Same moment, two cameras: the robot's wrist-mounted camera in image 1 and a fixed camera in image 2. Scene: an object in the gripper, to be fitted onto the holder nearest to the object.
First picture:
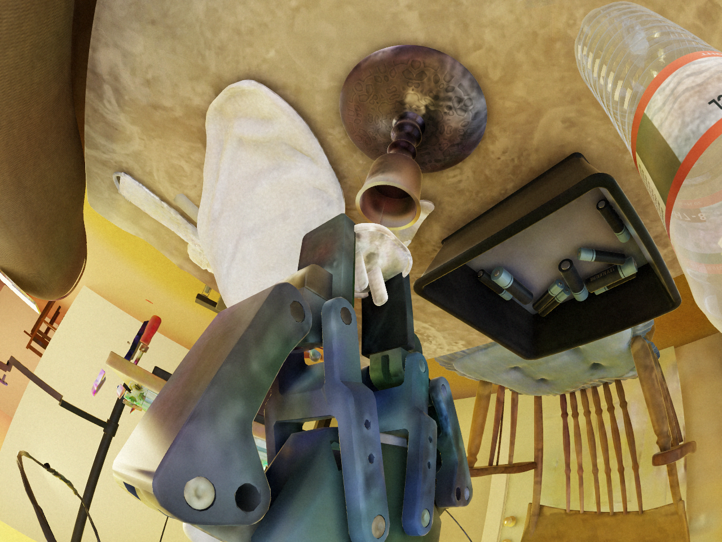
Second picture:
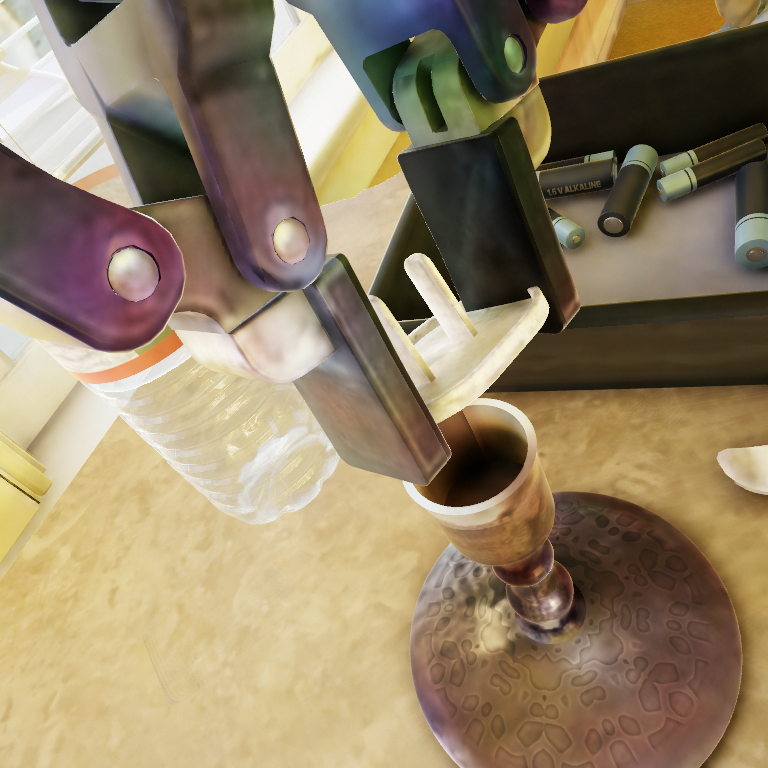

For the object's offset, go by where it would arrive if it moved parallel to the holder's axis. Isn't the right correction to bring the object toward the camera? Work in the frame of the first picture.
Yes

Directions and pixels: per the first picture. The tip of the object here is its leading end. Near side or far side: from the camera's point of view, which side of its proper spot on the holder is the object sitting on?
Far side

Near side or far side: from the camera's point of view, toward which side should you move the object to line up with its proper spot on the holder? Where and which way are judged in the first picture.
Near side

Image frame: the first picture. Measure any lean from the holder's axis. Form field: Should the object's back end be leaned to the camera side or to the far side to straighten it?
The back end should be leaned 11° to the far side.

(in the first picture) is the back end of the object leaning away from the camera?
no

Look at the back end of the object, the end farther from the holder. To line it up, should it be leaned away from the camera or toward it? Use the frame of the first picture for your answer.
Away

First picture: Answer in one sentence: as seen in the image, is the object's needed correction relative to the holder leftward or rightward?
Its needed correction is rightward.

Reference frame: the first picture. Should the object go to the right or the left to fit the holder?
It should go to the right.

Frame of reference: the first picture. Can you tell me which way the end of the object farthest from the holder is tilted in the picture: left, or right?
Right

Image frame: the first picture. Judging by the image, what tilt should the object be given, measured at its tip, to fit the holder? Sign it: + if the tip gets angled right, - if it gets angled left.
21°

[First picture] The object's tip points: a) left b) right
a
